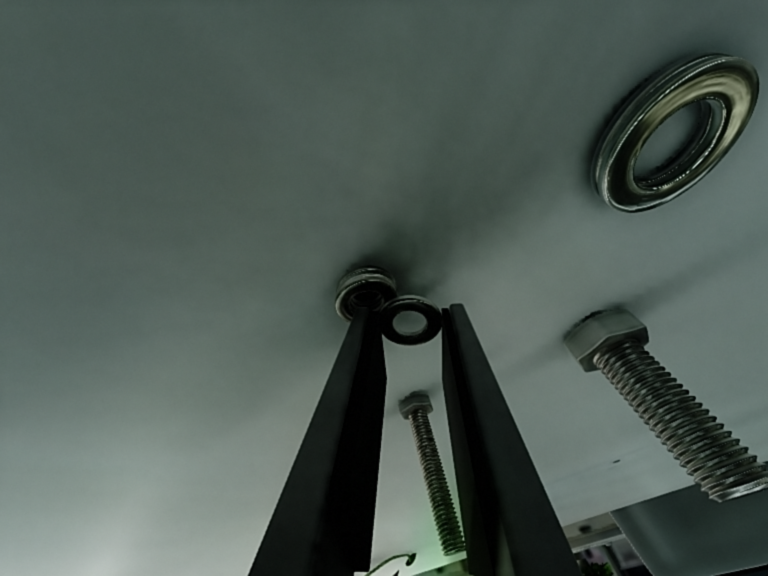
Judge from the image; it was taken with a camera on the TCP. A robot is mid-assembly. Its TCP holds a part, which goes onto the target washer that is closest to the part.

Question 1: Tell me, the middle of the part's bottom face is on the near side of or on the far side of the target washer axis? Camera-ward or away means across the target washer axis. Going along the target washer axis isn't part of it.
Far side
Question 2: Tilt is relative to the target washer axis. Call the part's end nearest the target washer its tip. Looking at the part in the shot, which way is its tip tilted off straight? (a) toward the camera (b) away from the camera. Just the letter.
b
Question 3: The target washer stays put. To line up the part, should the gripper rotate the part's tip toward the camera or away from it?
Rotate the tip 7.9° toward the camera.
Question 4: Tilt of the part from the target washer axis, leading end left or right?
Right
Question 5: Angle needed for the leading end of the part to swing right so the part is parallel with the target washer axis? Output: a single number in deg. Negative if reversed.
-12.4
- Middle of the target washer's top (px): (367, 304)
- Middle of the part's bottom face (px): (409, 319)
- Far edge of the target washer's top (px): (373, 324)
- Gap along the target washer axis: 5.4 mm
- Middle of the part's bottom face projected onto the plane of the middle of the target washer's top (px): (405, 307)
